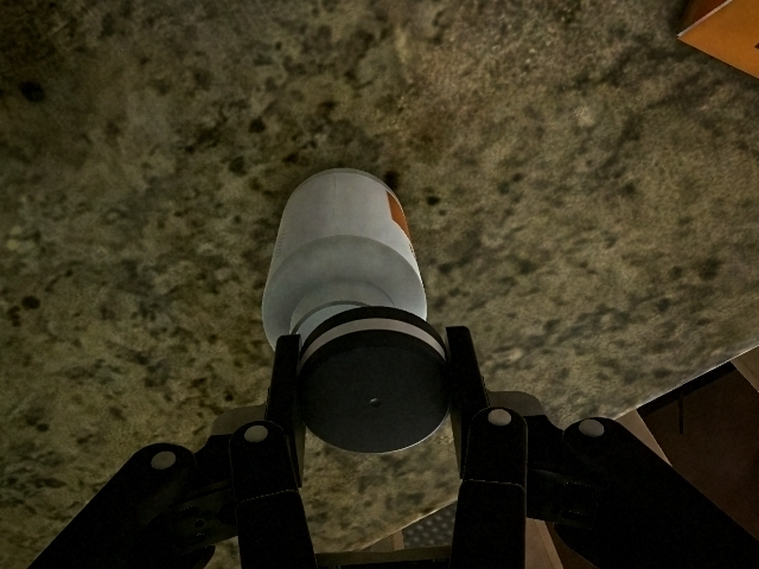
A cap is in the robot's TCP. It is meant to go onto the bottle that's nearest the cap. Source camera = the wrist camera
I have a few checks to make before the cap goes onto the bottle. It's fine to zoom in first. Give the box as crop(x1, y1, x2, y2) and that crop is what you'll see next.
crop(190, 200, 520, 530)
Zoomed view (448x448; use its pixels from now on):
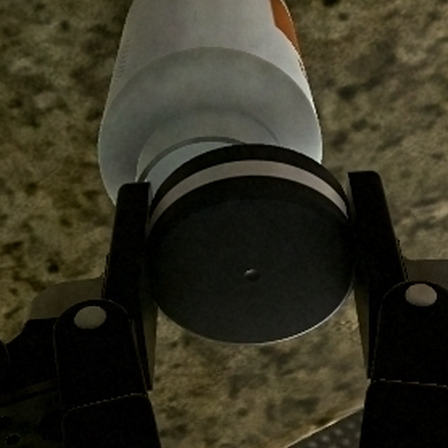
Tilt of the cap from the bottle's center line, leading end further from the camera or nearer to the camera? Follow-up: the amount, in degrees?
Nearer, 11°
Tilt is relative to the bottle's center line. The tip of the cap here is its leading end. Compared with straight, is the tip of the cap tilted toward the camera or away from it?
The tip is tilted 11° toward the camera.
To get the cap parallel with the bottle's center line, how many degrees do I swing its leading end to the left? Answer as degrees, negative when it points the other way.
1
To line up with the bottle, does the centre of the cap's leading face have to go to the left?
Yes
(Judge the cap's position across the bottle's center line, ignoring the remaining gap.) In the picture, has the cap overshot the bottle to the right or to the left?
It has overshot to the right.
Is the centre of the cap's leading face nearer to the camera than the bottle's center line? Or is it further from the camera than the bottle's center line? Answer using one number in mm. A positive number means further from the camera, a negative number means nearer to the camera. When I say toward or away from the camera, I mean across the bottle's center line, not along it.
0
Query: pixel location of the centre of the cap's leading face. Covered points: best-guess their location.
(249, 222)
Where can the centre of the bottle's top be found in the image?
(211, 206)
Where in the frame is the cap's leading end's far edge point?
(252, 294)
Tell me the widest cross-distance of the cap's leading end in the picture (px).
203 px
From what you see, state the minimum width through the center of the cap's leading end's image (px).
152 px
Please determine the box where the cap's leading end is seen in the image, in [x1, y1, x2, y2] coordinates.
[147, 141, 350, 294]
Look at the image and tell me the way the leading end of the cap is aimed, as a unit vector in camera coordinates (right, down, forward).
[-0.04, -0.58, 0.82]
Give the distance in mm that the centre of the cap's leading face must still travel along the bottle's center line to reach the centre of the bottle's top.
7 mm
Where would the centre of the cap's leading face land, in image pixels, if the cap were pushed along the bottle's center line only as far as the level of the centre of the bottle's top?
(248, 206)
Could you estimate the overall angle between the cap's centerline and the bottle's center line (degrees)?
11°
